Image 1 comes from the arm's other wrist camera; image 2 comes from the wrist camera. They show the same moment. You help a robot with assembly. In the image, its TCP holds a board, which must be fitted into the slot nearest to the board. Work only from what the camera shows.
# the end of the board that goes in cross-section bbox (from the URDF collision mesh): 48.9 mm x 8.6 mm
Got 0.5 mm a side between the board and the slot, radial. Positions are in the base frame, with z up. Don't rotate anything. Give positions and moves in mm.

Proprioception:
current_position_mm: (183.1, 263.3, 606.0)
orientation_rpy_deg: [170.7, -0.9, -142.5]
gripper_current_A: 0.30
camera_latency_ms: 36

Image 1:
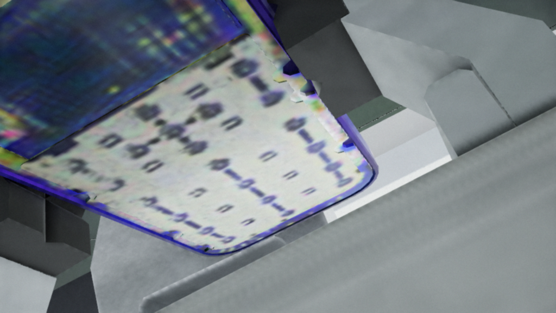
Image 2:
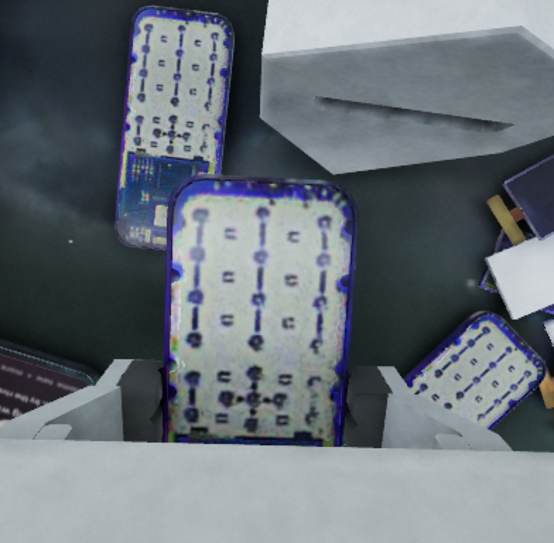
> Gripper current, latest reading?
0.30 A

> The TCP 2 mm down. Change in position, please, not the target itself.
(0.0, 0.0, -2.0)
